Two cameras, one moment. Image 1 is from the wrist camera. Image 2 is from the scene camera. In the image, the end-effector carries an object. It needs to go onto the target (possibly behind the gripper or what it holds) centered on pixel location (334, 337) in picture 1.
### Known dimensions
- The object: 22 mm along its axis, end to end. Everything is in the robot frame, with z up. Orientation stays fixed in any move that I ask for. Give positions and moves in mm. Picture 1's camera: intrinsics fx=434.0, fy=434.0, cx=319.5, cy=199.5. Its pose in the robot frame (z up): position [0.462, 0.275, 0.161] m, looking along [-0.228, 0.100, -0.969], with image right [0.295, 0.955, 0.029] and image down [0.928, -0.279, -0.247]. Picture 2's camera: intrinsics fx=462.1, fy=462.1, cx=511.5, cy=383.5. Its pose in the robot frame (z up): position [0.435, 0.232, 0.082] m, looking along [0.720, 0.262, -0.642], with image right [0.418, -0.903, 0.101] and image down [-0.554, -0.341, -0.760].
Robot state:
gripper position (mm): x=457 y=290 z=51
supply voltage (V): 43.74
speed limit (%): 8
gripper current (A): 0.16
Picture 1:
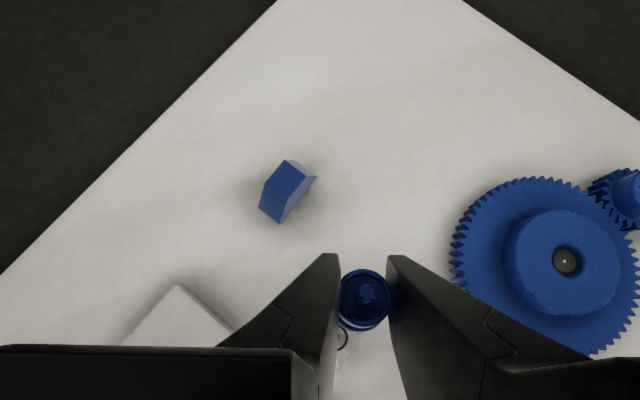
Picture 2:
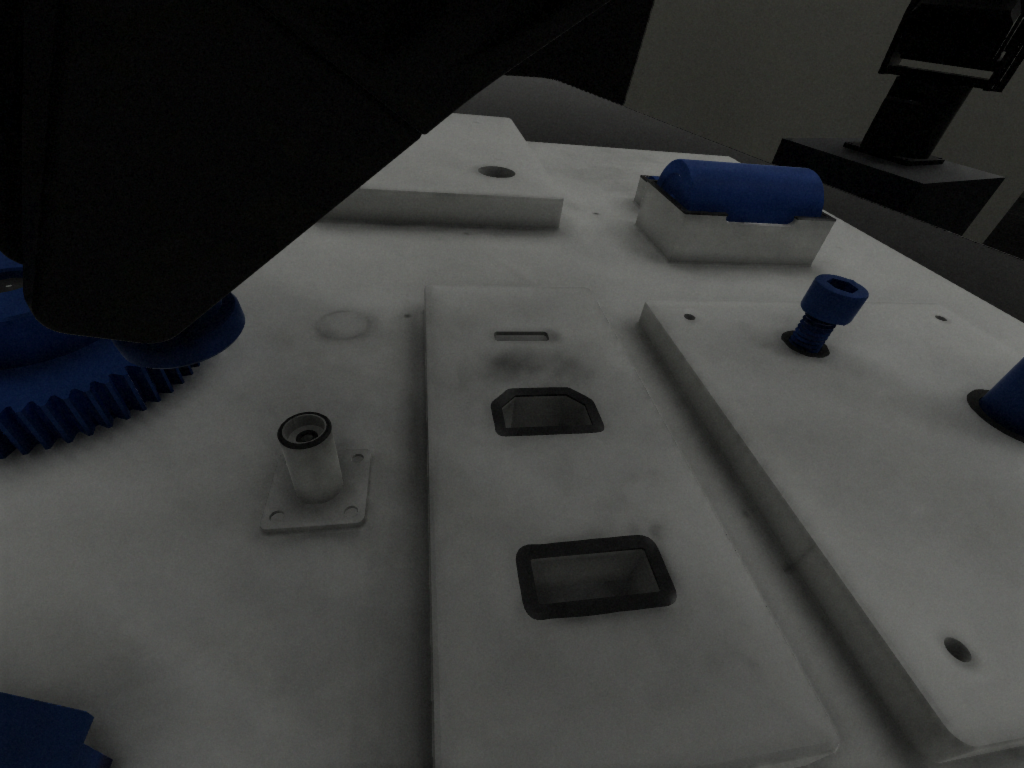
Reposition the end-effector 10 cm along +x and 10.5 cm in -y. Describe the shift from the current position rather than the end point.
x=100 y=-105 z=0
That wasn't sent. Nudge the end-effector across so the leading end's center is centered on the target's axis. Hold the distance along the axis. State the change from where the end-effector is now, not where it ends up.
x=7 y=-8 z=0
